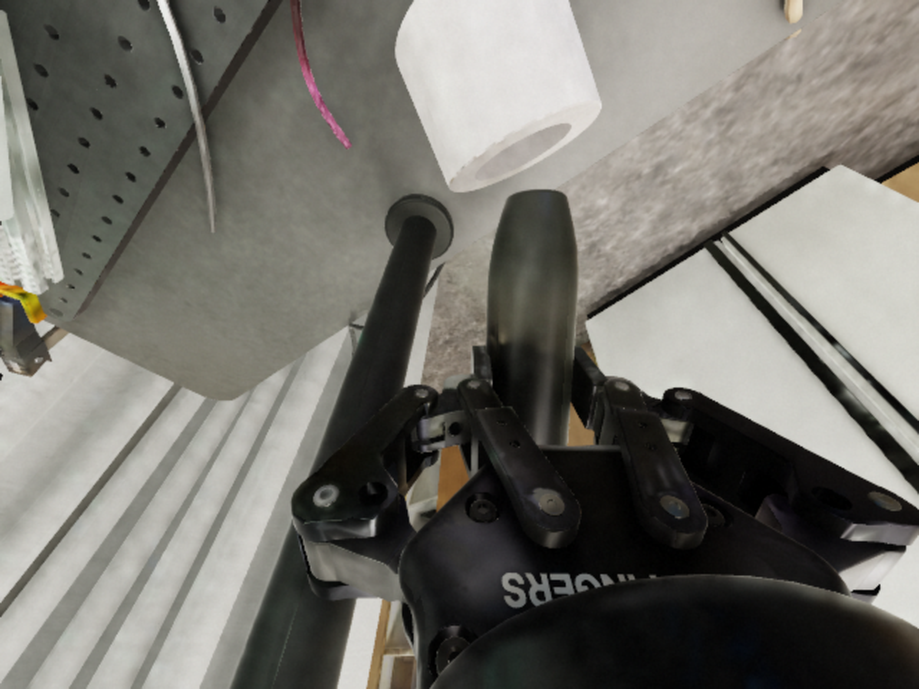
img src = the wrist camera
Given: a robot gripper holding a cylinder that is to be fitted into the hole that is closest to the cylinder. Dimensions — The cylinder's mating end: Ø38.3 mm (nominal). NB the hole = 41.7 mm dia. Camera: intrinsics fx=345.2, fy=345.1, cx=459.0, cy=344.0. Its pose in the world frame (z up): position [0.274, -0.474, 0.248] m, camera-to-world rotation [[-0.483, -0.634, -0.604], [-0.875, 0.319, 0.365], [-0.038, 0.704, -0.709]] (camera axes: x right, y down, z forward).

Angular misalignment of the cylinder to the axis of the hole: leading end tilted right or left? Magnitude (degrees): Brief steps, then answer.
Leading end at (536,195)
50 mm back along its center line: (530,314)
If it were straight, that would be at (576,305)
The difference has a component of 45.6 px left
At about 2.33 px/mm, that's 45.6 / 2.33 = 19.6 mm
Its rear end leans asin(19.6 / 50) = 23° that way, so its leading end points right
So: Right, 23°
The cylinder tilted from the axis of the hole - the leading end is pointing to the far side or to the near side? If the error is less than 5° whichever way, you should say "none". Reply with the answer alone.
Far side
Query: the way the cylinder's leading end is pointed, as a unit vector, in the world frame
[0.72, -0.39, -0.57]
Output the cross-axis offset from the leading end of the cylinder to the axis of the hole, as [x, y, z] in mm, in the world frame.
[-0.1, -0.1, -0.2]
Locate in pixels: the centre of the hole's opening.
(521,154)
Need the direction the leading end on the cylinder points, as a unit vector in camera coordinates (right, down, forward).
[0.01, -0.98, -0.17]
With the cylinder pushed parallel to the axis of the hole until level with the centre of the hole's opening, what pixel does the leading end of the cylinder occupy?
(520,154)
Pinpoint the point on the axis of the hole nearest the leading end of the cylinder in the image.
(536,195)
